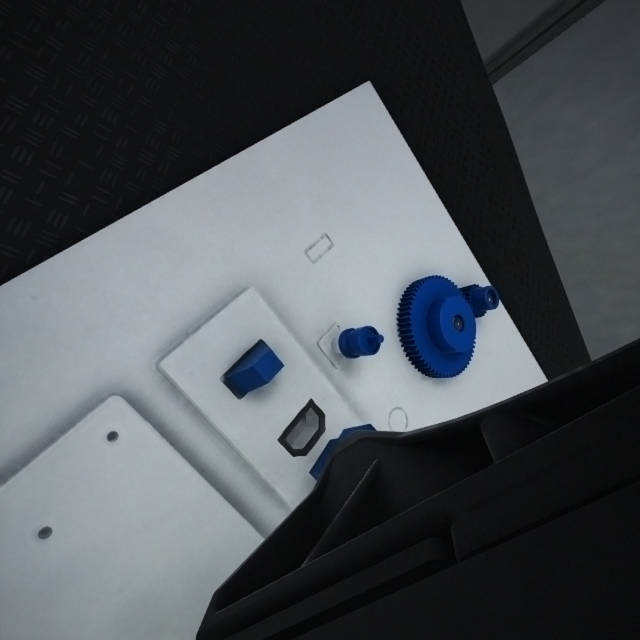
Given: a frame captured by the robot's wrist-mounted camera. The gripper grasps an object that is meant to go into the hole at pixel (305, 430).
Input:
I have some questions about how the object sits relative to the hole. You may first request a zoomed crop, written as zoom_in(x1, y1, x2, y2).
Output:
zoom_in(230, 390, 390, 550)
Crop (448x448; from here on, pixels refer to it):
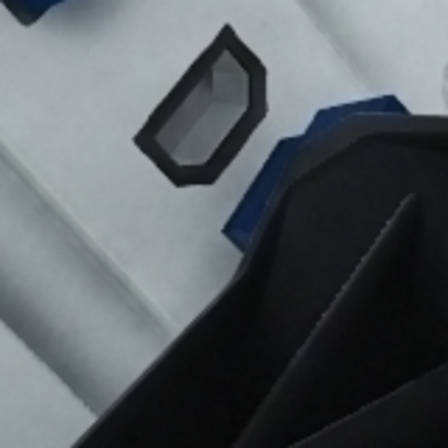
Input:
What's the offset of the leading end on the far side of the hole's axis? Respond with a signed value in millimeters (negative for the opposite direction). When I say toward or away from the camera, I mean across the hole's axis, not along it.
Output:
5
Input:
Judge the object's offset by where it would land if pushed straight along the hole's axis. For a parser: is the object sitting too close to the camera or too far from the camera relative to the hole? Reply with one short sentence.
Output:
It is too far from the camera.
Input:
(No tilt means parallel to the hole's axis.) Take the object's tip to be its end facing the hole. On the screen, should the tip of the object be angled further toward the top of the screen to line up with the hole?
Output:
Yes
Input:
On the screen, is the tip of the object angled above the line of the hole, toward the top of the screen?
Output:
No
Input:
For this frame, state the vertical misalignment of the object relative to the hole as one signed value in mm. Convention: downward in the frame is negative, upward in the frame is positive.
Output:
-11 mm
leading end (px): (269, 202)
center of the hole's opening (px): (211, 113)
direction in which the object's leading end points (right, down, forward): [-0.56, 0.35, 0.75]
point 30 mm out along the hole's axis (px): (330, 132)
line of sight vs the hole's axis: 32°
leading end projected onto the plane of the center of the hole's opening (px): (222, 189)
